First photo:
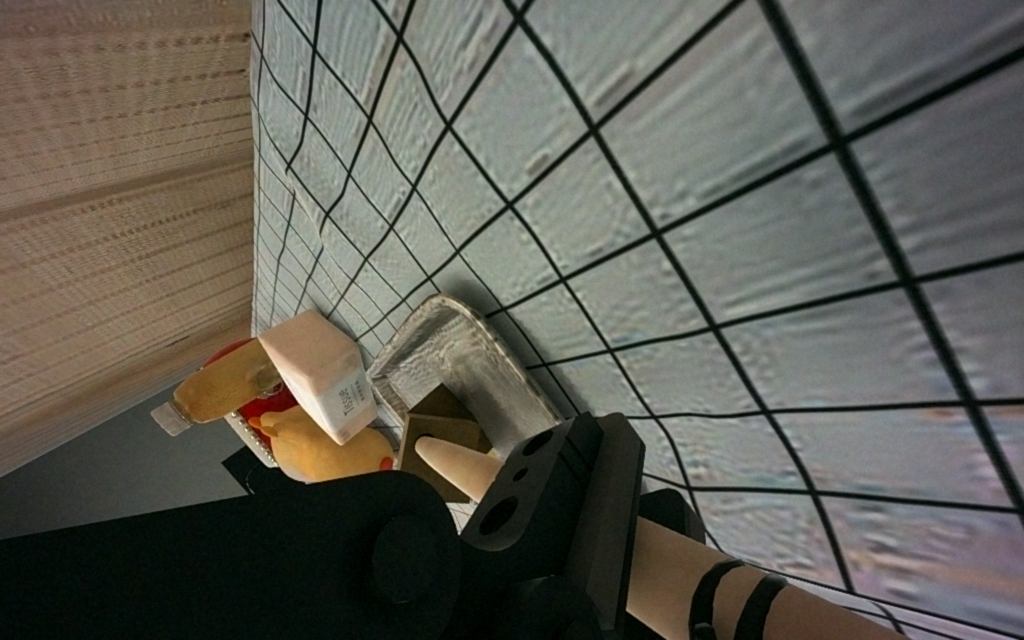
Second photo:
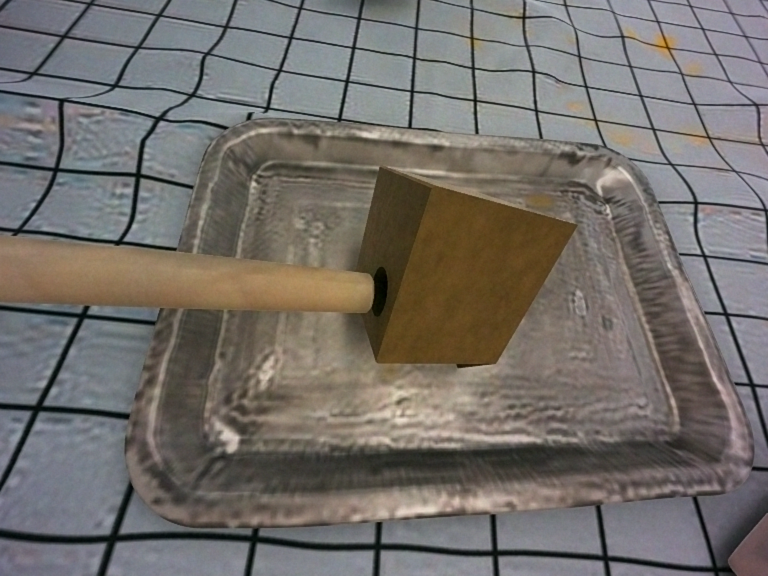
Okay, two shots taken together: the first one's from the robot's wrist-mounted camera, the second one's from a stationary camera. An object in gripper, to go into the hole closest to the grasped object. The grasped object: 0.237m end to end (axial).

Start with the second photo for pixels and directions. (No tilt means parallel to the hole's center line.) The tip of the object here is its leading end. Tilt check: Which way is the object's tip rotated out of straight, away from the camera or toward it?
The tip is rotated 4.3° toward the camera.
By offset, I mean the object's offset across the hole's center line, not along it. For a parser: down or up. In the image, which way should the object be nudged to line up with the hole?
up
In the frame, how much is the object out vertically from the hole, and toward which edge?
0.8 mm, toward the bottom edge
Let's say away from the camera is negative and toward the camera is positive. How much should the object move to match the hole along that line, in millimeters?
-1.4 mm
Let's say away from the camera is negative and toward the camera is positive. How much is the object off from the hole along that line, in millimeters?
+1.4 mm
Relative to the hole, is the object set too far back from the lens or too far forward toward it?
Too far forward toward the lens, 1.4 mm.
